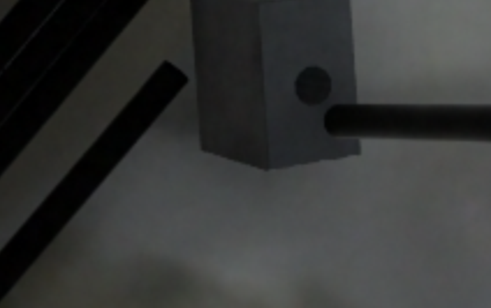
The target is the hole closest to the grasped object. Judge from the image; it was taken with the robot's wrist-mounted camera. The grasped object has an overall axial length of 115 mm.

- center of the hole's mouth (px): (313, 85)
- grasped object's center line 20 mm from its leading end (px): (419, 122)
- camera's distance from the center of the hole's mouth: 23.7 cm
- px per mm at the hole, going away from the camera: 7.5
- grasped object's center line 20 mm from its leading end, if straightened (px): (412, 138)
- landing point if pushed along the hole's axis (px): (338, 120)
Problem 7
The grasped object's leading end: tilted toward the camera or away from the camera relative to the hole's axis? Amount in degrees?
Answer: toward, 1°
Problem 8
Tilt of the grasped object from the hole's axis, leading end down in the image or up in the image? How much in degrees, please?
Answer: down, 6°
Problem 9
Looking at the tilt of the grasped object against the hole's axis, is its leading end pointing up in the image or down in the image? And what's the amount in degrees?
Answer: down, 6°
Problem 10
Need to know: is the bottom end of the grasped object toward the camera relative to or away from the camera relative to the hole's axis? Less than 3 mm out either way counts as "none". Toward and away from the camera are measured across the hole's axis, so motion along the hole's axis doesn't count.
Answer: away
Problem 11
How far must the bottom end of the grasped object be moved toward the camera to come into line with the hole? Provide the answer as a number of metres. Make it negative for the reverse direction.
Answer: 0.0044
